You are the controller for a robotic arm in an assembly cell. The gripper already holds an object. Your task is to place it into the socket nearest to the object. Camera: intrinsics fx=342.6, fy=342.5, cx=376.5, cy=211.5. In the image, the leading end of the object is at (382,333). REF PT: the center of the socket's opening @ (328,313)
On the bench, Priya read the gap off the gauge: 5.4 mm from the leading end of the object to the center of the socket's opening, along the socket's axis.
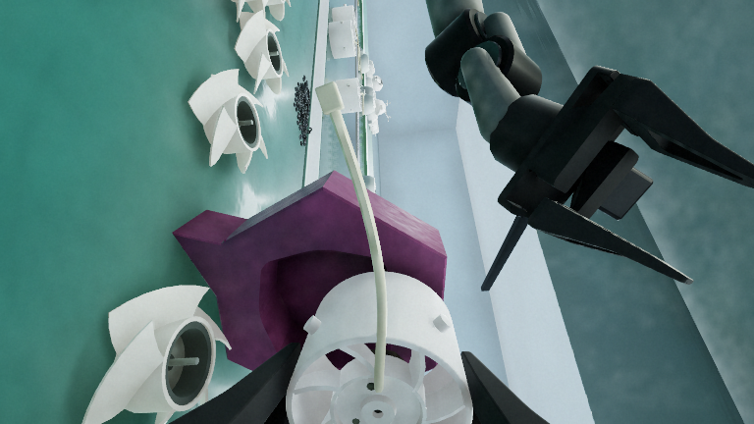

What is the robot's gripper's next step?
Shift the object 20.7 mm left and 1.2 mm closer to the camera. Then slide it straight in.
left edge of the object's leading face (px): (314,322)
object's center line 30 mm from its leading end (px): (378,404)
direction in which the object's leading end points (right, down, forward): [0.06, -0.31, 0.95]
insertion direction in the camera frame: [0.04, -0.34, 0.94]
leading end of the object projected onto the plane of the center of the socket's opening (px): (383,324)
